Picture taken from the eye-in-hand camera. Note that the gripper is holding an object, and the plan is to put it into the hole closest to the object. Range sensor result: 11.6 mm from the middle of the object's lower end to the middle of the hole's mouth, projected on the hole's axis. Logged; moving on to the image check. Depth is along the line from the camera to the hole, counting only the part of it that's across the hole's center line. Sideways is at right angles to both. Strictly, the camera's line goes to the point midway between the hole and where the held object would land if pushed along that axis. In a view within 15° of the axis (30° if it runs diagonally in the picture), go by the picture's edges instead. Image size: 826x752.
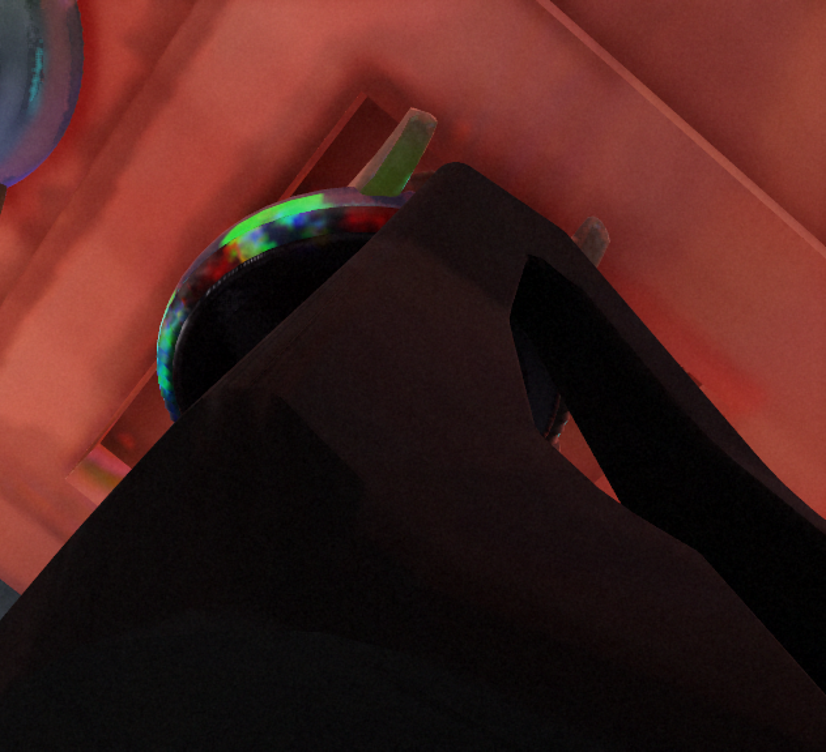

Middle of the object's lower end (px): [368, 329]
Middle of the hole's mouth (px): [367, 447]
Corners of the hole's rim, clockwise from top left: [361, 88], [738, 407], [372, 723], [62, 479]
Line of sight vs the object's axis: 39°
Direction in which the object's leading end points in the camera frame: [0.06, -0.66, 0.75]
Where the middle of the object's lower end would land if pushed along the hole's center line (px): [386, 295]
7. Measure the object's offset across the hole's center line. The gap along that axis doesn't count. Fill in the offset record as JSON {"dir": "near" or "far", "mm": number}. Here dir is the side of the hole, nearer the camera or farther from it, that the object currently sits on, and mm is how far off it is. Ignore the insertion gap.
{"dir": "near", "mm": 19.7}
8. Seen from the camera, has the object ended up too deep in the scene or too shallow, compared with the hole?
Too shallow
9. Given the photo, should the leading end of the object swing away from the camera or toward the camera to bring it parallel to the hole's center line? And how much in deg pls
14° away
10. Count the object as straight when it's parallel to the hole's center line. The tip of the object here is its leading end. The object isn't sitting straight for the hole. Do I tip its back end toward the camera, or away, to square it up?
Toward
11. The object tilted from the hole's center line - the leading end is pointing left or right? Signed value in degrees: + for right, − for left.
-15
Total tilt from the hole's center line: 20°
